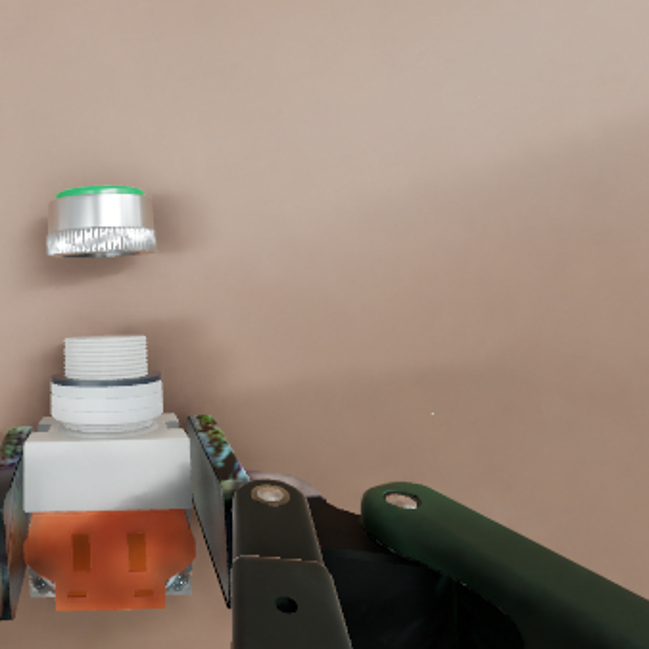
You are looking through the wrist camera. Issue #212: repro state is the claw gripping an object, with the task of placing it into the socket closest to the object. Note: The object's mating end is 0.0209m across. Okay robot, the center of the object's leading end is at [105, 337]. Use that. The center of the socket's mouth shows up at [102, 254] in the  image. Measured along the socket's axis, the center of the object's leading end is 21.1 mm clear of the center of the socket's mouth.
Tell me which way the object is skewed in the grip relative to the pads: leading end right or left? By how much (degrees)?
right, 3°
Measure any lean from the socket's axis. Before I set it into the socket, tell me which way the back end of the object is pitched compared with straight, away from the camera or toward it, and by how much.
Toward the camera by 4°
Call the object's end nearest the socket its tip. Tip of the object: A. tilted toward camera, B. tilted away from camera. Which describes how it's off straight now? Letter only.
B
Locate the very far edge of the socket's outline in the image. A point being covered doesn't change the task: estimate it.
[102, 256]
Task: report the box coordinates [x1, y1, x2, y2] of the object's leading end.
[64, 335, 146, 339]
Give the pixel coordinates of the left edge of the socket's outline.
[61, 256]
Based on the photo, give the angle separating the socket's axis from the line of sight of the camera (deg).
87°
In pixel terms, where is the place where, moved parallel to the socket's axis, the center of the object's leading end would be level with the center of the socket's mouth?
[101, 254]
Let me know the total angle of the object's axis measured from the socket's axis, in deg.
4°
